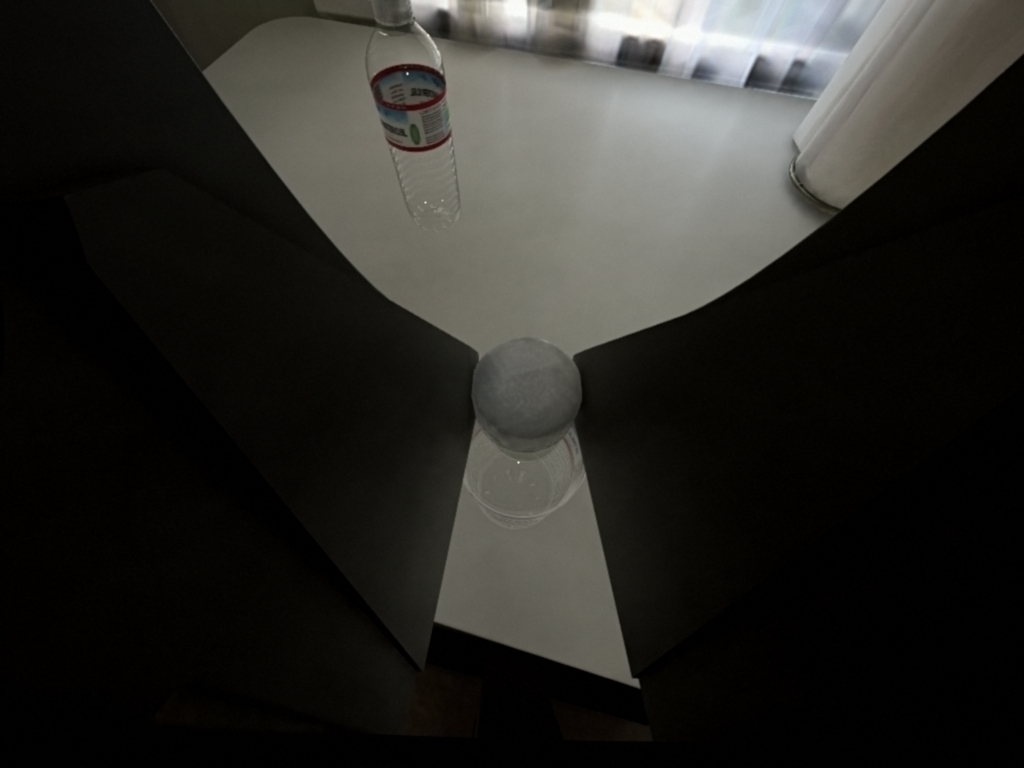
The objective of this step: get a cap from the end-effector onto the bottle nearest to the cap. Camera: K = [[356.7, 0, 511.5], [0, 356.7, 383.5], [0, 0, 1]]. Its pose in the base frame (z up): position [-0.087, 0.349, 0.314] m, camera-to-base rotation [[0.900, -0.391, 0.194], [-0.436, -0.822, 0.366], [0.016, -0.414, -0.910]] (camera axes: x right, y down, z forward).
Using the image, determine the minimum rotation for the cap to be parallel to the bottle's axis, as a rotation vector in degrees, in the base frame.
[0, 1, 0]
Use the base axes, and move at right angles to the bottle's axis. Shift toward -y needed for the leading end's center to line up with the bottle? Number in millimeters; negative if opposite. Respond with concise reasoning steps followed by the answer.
Move to the right ≈ 1.4 mm, along [0.82, -0.57, 0.00]
Move further from the camera ≈ 7.8 mm, along [0.57, 0.82, 0.00]
y: 1.4 × -0.57 + 7.8 × 0.82 = 5.6 mm
Final answer: -5.6
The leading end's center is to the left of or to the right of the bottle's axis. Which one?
left
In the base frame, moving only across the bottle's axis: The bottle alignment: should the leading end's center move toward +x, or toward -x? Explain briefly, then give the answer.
Move to the right ≈ 1.4 mm, along [0.82, -0.57, 0.00]
Move further from the camera ≈ 7.8 mm, along [0.57, 0.82, 0.00]
x: 1.4 × 0.82 + 7.8 × 0.57 = 5.6 mm
Final answer: +x
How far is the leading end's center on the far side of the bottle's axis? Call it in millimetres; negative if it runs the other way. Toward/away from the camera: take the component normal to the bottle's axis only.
-7.8
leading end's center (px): (524, 404)
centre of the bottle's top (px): (526, 422)
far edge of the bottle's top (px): (531, 387)
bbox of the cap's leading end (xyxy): [474, 360, 575, 454]
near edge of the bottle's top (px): (520, 459)
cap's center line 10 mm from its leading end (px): (526, 391)
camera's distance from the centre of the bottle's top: 14.0 cm
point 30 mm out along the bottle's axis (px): (531, 391)
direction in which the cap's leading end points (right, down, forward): [-0.01, 0.40, 0.92]
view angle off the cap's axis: 21°
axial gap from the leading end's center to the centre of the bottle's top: 38.3 mm
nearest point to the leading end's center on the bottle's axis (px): (533, 380)
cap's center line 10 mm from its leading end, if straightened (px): (526, 390)
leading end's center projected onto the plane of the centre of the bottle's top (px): (519, 440)
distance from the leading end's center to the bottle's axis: 7.9 mm
